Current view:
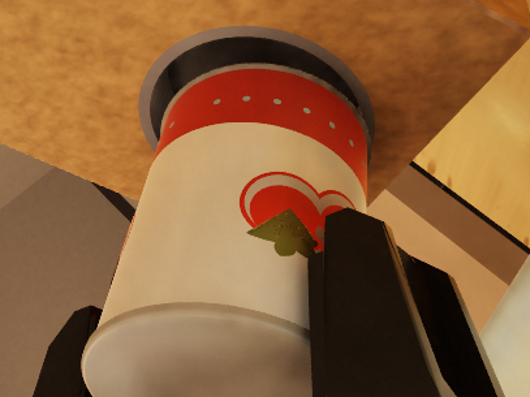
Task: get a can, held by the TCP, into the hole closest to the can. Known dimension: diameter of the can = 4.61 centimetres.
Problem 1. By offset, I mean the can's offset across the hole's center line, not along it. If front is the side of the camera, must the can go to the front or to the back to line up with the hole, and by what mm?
To the front, 2.2 mm.
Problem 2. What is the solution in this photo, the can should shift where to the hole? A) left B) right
A
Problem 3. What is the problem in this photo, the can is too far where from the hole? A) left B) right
B
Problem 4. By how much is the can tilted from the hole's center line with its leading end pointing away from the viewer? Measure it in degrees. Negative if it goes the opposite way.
0.3
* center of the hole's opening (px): (254, 126)
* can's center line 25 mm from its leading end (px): (249, 235)
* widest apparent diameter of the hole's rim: 214 px
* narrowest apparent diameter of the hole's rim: 160 px
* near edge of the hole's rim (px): (270, 39)
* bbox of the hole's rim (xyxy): [150, 36, 362, 199]
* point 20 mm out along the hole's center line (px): (240, 191)
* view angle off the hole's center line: 42.0°
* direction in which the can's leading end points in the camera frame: [0.14, -0.67, 0.72]
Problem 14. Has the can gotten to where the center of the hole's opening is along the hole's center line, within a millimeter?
no
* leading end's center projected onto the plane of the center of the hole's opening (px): (266, 136)
